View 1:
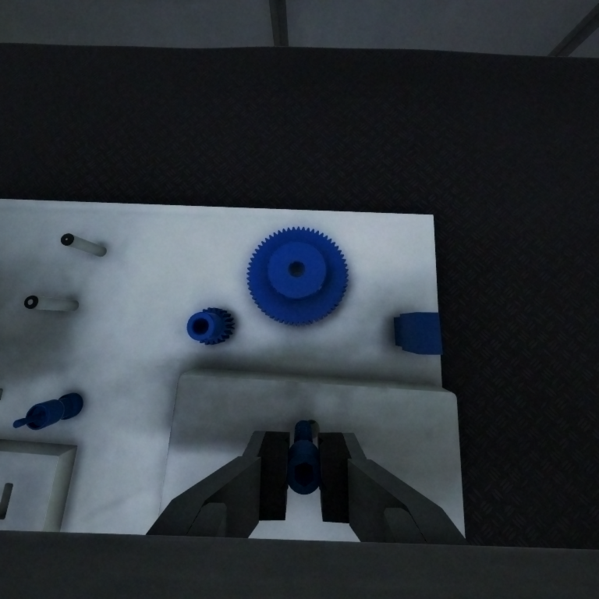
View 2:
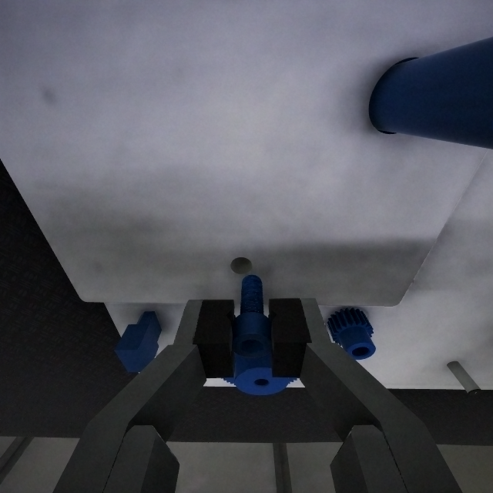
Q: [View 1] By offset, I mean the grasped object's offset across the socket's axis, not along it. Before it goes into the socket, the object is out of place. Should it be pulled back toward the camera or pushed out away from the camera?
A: Pushed out
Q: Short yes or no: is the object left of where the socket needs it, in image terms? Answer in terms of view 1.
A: Yes
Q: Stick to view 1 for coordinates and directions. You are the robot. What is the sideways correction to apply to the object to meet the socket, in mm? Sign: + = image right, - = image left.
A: +4.2 mm
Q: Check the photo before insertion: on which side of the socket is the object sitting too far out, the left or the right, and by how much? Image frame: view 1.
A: The left, 4.2 mm
